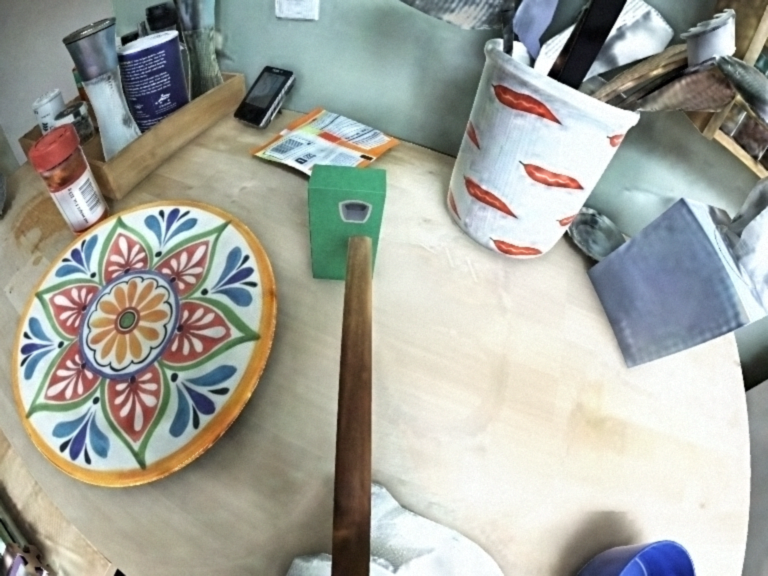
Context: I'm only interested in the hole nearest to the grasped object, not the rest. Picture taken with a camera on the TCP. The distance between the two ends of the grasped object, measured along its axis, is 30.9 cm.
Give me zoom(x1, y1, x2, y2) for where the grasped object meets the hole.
zoom(270, 170, 430, 330)
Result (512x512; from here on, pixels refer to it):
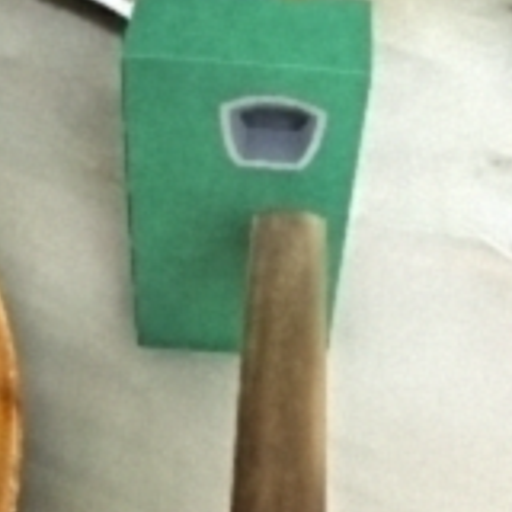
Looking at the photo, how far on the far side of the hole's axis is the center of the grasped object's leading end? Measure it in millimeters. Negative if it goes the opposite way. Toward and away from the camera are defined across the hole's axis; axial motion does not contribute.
7.3
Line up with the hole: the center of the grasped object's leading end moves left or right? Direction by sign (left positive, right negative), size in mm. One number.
4.8
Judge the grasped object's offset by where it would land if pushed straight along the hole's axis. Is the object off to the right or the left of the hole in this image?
The right
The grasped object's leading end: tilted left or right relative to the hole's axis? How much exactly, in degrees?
left, 1°
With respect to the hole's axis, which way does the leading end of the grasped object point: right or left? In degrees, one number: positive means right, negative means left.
-1
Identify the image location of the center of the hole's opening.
(271, 133)
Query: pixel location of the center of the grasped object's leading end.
(288, 229)
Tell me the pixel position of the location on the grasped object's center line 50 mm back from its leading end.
(278, 445)
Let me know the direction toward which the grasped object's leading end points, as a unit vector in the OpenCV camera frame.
[-0.01, -0.82, 0.57]
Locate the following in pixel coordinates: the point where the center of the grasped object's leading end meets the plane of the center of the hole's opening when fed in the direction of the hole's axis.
(293, 160)
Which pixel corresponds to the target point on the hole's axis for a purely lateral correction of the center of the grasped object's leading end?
(265, 202)
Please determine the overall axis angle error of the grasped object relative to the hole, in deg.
1°
